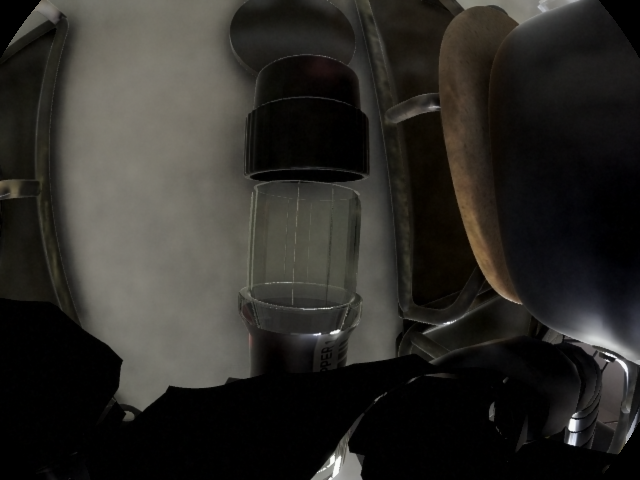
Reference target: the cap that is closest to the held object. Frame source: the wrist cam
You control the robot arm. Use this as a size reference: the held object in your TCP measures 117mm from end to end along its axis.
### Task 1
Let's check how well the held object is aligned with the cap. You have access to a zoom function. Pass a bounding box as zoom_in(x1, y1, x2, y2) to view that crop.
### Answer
zoom_in(170, 90, 460, 380)
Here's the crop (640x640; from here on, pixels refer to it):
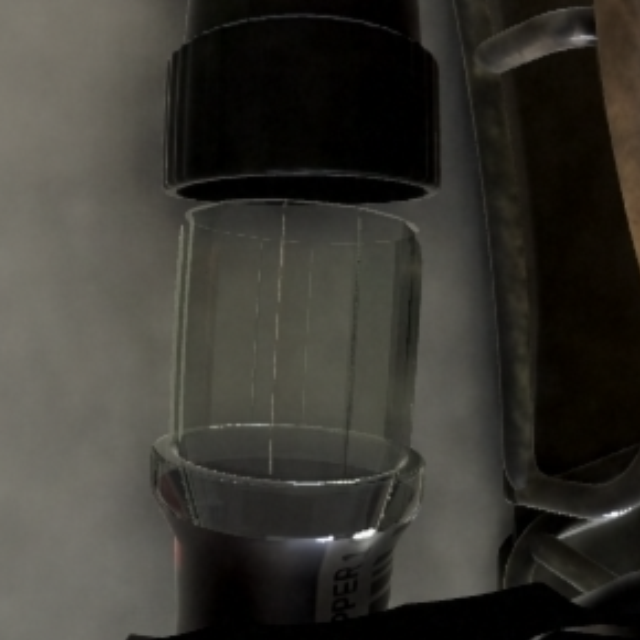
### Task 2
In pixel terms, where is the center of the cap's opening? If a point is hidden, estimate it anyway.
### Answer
(301, 192)
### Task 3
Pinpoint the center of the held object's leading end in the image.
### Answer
(301, 224)
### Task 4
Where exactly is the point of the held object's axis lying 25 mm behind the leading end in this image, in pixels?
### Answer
(292, 385)
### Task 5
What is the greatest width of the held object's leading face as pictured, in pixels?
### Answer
236
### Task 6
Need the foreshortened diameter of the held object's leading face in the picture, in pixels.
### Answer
41
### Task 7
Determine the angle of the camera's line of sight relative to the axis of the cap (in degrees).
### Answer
83
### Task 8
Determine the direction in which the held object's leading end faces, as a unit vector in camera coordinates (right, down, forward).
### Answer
[0.06, -1.00, -0.01]
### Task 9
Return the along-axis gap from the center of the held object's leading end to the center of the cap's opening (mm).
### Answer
5.0
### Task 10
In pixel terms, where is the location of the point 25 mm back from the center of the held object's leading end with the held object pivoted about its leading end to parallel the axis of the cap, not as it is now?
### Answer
(302, 382)
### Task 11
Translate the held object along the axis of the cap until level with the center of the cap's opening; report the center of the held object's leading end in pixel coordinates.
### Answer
(301, 192)
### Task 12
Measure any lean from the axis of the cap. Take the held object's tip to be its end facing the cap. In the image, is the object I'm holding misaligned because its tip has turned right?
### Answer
Yes
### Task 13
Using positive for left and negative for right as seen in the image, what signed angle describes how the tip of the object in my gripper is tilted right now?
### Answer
-4°
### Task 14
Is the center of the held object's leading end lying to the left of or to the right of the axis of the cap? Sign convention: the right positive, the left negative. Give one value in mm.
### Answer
0.1
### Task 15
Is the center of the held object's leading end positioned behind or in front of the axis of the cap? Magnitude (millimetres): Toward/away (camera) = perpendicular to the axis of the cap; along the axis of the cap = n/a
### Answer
Unclear from this view: probably between 4.0 mm in front and 9.0 mm behind. I'd look again from closer, or from another side.
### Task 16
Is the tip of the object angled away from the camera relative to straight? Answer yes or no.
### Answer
yes
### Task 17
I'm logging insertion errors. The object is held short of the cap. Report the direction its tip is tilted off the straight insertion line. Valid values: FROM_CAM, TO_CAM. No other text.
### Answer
FROM_CAM
